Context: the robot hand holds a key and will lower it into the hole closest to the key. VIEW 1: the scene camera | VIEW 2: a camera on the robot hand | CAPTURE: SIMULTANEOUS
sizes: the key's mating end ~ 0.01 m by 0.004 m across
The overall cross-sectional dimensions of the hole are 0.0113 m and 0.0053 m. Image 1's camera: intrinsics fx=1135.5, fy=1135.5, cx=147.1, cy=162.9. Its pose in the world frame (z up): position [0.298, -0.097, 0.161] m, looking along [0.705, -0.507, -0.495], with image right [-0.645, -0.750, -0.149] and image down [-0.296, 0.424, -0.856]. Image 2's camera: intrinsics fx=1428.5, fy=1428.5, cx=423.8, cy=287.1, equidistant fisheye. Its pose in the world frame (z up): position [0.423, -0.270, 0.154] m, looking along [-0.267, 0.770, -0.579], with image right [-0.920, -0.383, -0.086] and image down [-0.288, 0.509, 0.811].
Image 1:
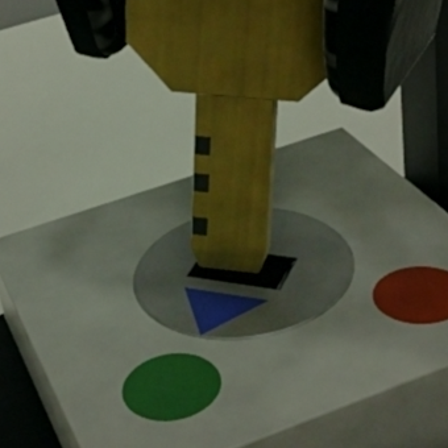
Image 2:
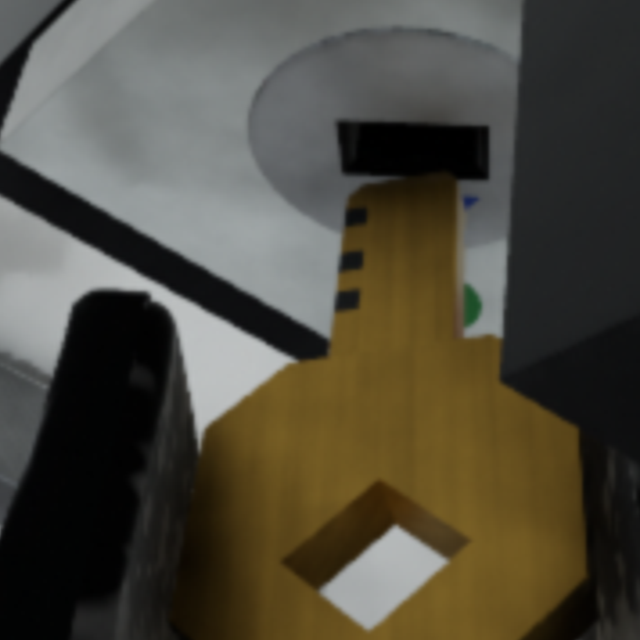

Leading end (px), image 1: [229, 267]
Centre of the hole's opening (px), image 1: [242, 267]
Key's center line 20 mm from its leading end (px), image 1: [235, 123]
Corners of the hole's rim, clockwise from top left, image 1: [209, 249], [291, 260], [277, 286], [192, 274]
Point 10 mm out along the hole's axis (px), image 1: [233, 205]
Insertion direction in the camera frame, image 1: [0.15, 0.86, 0.50]
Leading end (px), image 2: [407, 185]
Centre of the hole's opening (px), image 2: [413, 150]
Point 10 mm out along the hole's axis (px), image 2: [403, 239]
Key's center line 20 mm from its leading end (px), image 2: [398, 335]
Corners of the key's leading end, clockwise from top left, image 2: [354, 180], [453, 164], [459, 190], [362, 206]
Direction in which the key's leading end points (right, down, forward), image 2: [0.03, -0.64, 0.76]
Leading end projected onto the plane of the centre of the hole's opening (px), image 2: [409, 170]
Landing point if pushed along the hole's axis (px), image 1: [231, 278]
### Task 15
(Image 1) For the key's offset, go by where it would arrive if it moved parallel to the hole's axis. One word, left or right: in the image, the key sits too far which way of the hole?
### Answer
left
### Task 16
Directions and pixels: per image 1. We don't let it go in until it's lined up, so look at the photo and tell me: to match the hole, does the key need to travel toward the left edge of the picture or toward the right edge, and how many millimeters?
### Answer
Toward the right edge, 2 mm
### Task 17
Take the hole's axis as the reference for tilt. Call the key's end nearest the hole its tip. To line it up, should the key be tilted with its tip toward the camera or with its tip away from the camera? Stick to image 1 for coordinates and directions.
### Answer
Tilt it 11.4° with its tip away from the camera.
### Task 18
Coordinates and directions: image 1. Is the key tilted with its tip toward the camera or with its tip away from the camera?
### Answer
It's tilted 11.4° with its tip toward the camera.
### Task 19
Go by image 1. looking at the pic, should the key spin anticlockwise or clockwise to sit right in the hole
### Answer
clockwise
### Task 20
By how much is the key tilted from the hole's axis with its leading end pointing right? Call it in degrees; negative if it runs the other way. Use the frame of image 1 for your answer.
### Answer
-9.4
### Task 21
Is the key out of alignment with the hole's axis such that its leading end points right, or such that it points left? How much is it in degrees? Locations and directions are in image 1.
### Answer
9.4° left
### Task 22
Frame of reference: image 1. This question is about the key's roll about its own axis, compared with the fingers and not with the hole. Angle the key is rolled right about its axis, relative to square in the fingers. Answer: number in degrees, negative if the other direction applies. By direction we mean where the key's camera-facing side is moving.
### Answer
14.6
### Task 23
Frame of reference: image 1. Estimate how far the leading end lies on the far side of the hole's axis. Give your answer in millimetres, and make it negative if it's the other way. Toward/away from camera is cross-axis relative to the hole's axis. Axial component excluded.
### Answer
-2
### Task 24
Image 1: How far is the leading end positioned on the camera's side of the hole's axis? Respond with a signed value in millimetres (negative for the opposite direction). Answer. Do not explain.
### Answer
2
